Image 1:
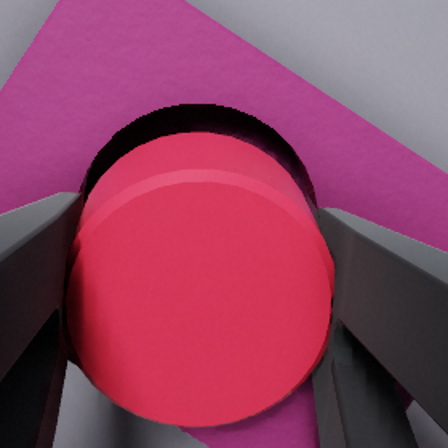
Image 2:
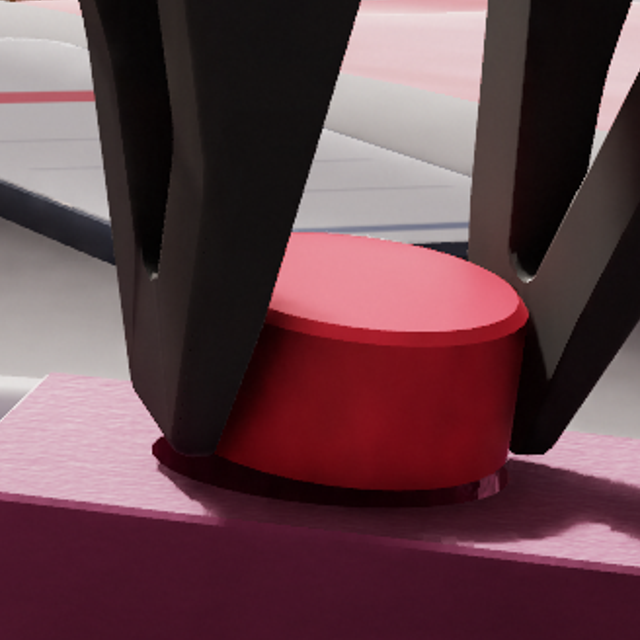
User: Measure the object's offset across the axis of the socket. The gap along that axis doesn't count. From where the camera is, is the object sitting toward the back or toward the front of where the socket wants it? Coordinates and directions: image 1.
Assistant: back
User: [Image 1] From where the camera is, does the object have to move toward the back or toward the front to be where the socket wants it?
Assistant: front
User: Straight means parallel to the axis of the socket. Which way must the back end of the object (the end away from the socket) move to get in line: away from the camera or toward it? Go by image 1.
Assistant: Toward it
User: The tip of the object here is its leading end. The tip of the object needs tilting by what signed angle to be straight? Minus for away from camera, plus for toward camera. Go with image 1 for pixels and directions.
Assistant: -6°
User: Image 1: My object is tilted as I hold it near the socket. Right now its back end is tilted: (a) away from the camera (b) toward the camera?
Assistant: a
